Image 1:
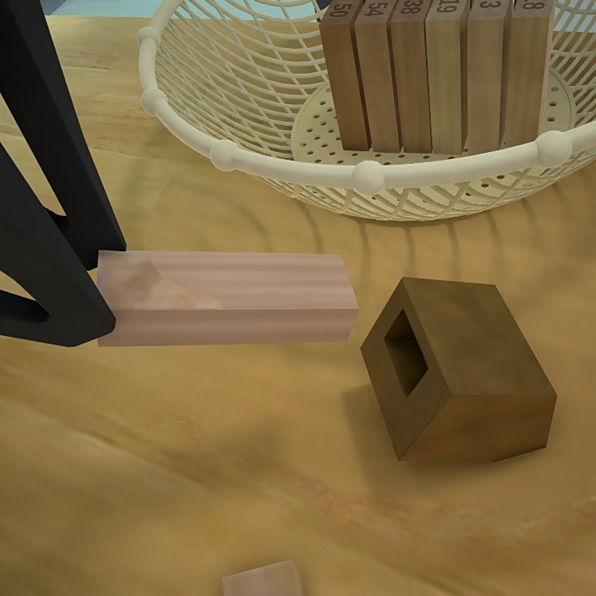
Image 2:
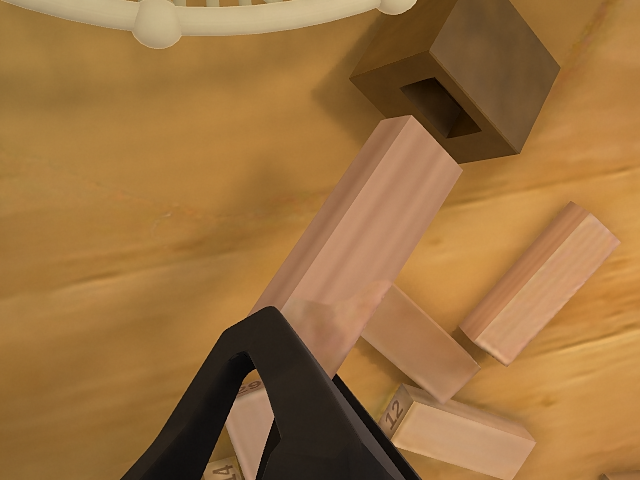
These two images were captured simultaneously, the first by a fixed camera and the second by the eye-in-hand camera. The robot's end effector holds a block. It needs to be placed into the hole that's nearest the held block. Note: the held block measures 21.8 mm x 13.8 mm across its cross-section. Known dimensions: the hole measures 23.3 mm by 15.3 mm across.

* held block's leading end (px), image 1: (344, 297)
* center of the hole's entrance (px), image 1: (404, 352)
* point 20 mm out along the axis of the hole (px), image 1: (344, 350)
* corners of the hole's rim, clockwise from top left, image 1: (403, 307), (428, 369), (406, 399), (383, 338)
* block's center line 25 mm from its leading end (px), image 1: (257, 297)
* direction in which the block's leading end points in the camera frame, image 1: [0.96, 0.00, 0.27]
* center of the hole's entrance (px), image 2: (440, 109)
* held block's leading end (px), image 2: (422, 144)
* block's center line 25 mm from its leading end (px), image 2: (372, 220)
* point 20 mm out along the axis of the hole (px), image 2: (411, 162)
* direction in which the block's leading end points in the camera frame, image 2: [0.54, -0.80, 0.28]
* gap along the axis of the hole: 22.9 mm
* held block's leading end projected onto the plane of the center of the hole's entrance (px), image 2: (457, 80)
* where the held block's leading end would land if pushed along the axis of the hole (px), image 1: (414, 302)
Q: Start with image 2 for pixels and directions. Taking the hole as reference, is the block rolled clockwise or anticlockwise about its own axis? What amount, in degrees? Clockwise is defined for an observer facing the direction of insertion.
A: 1° anticlockwise
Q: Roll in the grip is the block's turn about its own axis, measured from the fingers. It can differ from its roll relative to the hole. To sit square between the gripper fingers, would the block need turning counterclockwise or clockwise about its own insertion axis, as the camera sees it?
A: Clockwise
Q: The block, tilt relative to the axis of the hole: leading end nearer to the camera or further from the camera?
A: nearer
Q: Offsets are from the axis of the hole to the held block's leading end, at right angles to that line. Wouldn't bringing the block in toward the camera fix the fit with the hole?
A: No
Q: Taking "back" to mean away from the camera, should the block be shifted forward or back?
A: back
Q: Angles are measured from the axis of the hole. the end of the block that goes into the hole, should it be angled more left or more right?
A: left
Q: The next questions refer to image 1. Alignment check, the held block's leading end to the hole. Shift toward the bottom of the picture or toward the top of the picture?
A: down
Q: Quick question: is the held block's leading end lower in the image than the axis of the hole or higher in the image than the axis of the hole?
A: higher
